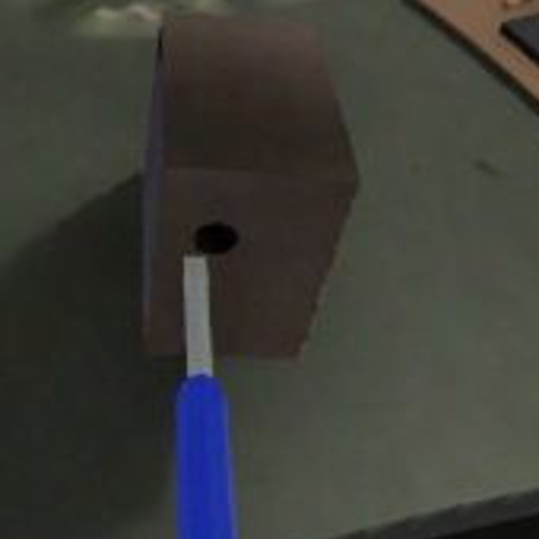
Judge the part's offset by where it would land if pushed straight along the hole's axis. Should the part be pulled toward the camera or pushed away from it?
pushed

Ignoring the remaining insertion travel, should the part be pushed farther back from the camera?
Yes.

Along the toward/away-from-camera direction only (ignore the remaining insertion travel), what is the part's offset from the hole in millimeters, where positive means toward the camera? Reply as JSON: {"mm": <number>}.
{"mm": 2.1}

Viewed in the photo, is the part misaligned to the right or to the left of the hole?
Left

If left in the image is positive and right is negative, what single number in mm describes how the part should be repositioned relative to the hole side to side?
-3.0 mm

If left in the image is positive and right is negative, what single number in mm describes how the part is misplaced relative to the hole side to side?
+3.0 mm
